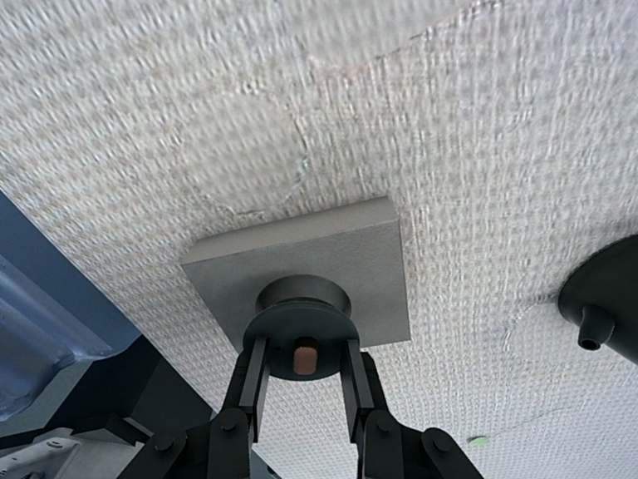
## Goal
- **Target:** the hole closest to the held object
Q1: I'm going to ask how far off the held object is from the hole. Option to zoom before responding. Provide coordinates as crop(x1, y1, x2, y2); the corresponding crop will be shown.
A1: crop(240, 210, 430, 400)
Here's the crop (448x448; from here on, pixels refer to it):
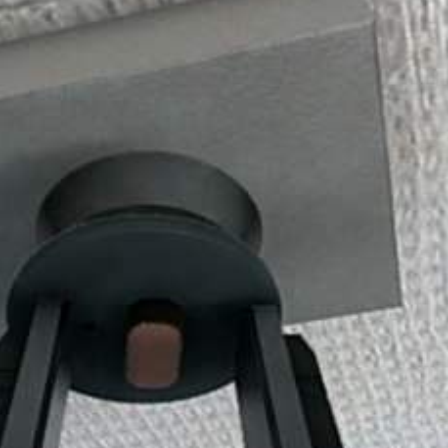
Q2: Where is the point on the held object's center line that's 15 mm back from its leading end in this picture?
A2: (144, 335)
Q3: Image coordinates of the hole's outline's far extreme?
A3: (146, 311)
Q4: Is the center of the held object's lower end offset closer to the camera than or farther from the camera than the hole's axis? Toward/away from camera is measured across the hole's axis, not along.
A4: closer
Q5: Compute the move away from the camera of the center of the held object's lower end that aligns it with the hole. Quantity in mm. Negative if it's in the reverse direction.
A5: 12.2
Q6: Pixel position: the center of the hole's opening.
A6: (149, 238)
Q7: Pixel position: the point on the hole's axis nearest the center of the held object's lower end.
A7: (146, 312)
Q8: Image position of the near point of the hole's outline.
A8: (153, 150)
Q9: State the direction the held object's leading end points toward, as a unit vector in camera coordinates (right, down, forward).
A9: [-0.03, -0.53, 0.85]
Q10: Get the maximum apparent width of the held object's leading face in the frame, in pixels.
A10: 207 px
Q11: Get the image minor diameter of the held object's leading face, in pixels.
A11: 141 px
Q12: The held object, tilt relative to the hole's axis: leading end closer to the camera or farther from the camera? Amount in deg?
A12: farther, 1 degree
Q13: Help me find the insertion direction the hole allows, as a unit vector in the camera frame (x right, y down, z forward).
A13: [-0.01, -0.54, 0.84]
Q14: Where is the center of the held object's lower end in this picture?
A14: (146, 279)
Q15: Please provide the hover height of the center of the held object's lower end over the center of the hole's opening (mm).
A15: 24.0 mm
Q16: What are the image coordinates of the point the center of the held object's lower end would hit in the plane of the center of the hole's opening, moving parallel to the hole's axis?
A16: (150, 206)
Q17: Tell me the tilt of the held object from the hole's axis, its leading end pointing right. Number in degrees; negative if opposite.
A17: -1
